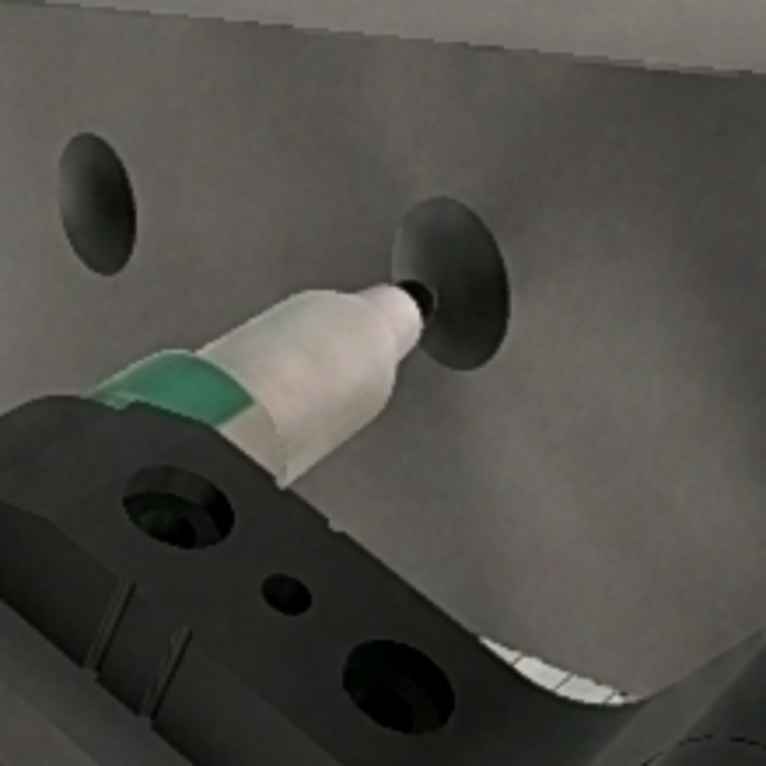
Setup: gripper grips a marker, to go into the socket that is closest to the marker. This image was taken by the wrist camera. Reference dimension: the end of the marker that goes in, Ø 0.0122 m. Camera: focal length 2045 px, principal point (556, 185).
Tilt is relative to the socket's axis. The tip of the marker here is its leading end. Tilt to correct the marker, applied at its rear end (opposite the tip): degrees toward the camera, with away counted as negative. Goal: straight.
-17°

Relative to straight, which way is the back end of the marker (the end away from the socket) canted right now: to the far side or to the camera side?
Camera side

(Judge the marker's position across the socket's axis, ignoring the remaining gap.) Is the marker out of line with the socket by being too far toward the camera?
No

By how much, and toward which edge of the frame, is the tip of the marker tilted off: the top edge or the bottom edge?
11° toward the top edge

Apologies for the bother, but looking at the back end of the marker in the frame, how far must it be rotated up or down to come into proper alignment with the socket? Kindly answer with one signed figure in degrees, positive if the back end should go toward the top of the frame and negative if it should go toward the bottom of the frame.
+11°
